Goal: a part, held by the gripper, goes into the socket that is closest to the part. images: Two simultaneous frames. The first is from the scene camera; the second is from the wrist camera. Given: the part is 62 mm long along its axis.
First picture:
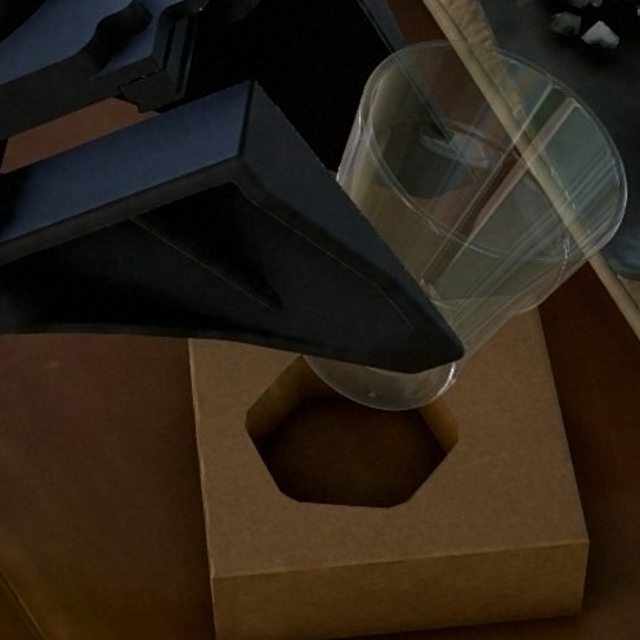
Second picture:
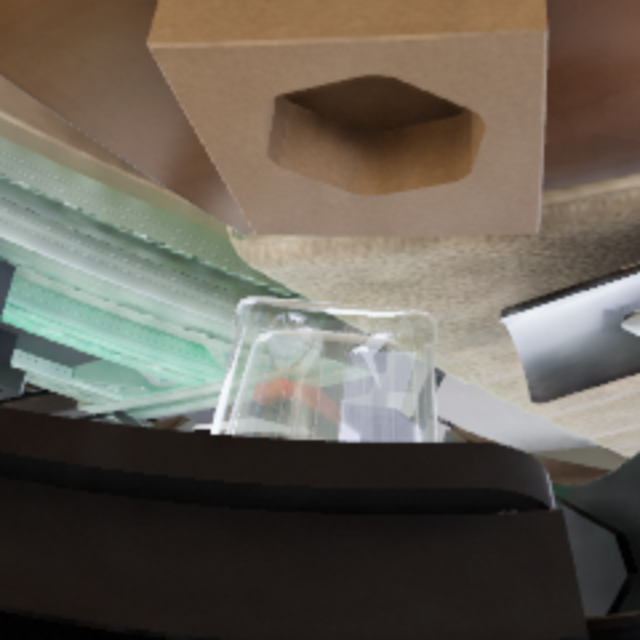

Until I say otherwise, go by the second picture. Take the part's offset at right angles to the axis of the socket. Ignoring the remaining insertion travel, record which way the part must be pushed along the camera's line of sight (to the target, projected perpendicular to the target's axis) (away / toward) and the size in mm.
Toward, 4.4 mm

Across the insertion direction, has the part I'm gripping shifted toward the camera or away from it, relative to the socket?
It has shifted away from the camera.

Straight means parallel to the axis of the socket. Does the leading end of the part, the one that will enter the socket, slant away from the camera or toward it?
toward

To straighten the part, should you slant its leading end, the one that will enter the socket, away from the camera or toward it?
away

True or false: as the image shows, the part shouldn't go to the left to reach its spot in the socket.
True
